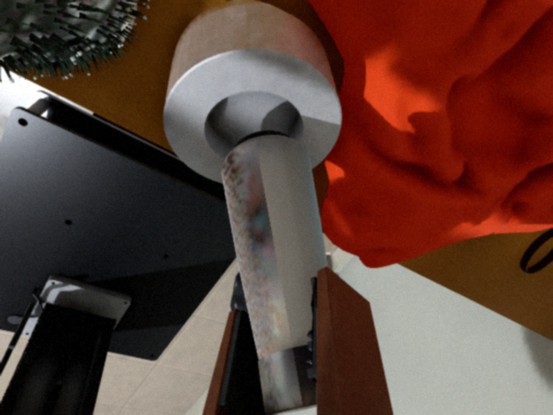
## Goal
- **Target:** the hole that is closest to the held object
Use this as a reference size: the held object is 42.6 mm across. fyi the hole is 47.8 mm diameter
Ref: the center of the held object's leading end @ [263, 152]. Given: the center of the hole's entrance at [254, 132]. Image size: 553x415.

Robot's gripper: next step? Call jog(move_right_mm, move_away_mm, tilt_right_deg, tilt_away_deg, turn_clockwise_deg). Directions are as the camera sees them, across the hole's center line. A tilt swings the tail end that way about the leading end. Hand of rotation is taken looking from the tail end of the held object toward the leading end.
jog(-3.7, -8.0, -5, -6, 0)
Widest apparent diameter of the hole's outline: 99 px
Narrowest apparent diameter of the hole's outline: 75 px
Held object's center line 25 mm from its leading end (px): [271, 195]
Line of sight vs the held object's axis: 51°
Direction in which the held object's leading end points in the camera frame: [-0.16, -0.86, 0.49]
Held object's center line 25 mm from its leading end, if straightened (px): [266, 192]
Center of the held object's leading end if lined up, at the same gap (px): [254, 141]
